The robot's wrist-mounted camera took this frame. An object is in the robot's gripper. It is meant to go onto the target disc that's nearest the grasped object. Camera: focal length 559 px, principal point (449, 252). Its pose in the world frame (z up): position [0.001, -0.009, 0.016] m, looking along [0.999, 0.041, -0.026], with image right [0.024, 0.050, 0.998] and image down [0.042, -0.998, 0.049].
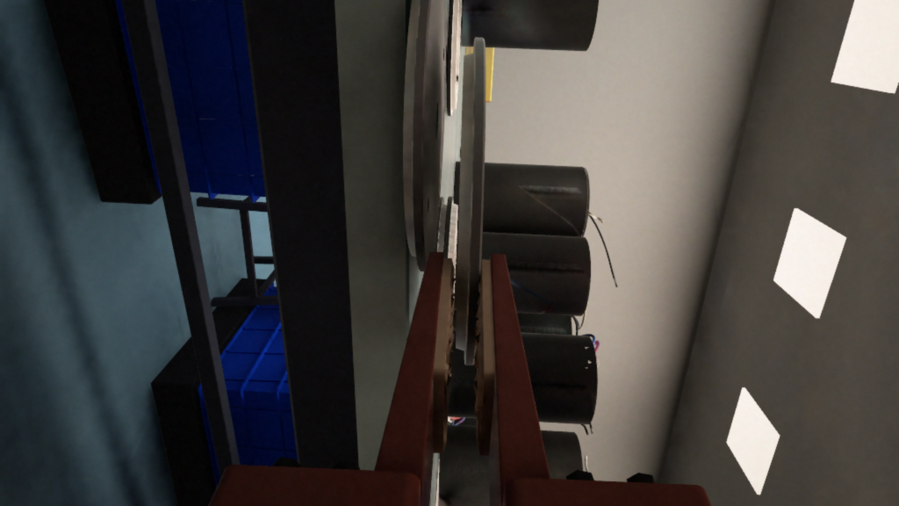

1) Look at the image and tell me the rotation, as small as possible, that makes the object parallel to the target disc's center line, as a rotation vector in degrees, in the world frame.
[1, 0, 0]
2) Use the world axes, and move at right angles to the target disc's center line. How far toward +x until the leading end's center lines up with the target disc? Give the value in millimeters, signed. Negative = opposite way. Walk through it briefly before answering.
Move toward the bottom of the picture ≈ -24.9 mm, along [0.20, -0.98, 0.00]
Move away from the viewer ≈ 10.8 mm, along [0.98, 0.20, 0.00]
x: -24.9 × 0.2 + 10.8 × 0.98 = 5.6 mm
Final answer: 5.6
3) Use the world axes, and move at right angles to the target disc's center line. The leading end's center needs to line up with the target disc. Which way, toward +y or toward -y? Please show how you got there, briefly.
Move toward the bottom of the picture ≈ -24.9 mm, along [0.20, -0.98, 0.00]
Move away from the viewer ≈ 10.8 mm, along [0.98, 0.20, 0.00]
y: -24.9 × -0.98 + 10.8 × 0.2 = 26.6 mm
Final answer: +y
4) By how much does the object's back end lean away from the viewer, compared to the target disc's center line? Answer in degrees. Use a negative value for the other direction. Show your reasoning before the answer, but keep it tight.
If it were straight, the object would be seen about 89° from end-on
It's seen about 90° from end-on
Its back end leans 90 - 89 = 1° away from the viewer, so its leading end points toward the viewer
Final answer: 1
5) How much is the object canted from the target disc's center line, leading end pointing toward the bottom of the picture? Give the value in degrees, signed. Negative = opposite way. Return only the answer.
1
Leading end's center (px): (459, 205)
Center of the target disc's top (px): (437, 121)
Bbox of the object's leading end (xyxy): [455, 54, 464, 349]
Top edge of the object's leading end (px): (464, 56)
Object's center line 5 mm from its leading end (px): (476, 205)
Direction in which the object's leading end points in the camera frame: [-1.00, -0.03, 0.02]
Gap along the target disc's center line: 8.4 mm
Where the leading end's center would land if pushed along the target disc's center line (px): (432, 203)
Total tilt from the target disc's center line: 1°
